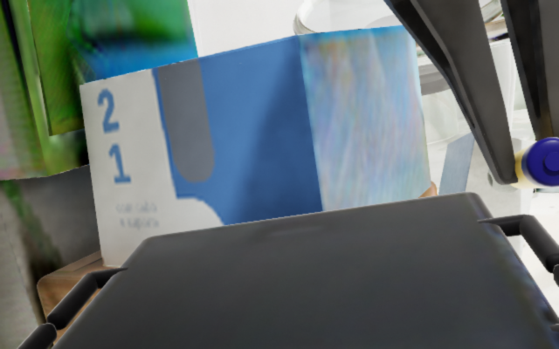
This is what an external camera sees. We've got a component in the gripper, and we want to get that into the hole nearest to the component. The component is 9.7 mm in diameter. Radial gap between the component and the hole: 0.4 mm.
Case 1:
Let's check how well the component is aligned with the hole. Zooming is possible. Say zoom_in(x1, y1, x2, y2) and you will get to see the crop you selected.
zoom_in(399, 90, 559, 250)
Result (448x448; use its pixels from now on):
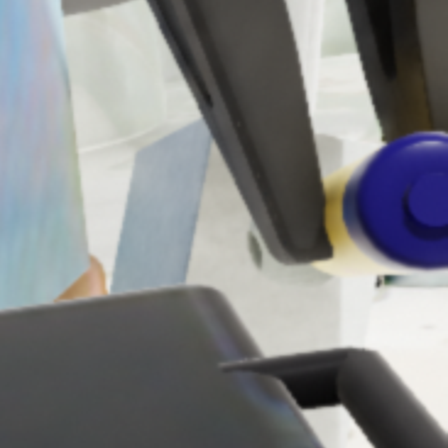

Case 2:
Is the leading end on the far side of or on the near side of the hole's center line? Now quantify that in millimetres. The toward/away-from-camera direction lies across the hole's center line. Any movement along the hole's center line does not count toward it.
near side, 3.1 mm

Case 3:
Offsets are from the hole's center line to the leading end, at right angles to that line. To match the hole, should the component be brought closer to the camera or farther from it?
Farther

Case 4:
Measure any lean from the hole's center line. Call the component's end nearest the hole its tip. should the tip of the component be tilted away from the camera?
no

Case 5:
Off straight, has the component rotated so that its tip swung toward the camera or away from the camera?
Away from the camera

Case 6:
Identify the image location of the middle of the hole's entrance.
(298, 240)

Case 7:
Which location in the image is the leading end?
(347, 225)

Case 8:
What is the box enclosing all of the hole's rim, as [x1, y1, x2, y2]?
[247, 190, 348, 289]

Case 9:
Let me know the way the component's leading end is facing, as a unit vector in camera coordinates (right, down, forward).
[0.28, 0.03, 0.96]

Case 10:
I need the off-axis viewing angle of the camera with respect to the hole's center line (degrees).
21.6°

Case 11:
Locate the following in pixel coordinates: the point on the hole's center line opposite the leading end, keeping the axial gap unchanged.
(380, 220)

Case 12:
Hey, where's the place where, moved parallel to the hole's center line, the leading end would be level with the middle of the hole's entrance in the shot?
(269, 244)
